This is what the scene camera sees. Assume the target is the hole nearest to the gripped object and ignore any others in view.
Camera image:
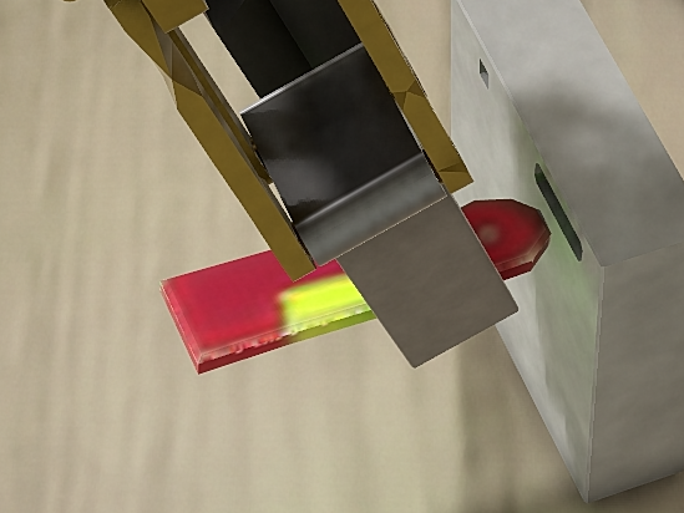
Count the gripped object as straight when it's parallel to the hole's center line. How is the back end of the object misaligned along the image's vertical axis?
Tilted up

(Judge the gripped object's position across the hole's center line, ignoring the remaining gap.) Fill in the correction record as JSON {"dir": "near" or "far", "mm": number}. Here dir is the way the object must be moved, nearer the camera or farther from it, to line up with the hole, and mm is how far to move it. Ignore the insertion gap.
{"dir": "far", "mm": 1}

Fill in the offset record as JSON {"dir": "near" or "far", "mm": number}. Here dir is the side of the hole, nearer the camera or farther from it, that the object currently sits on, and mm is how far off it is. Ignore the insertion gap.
{"dir": "near", "mm": 1}

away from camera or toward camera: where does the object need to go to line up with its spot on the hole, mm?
away from camera, 1 mm

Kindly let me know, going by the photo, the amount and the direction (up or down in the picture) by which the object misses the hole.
Down, 2 mm

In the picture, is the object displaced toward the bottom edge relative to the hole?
Yes

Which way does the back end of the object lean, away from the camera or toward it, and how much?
Toward the camera, 2.7 degrees.
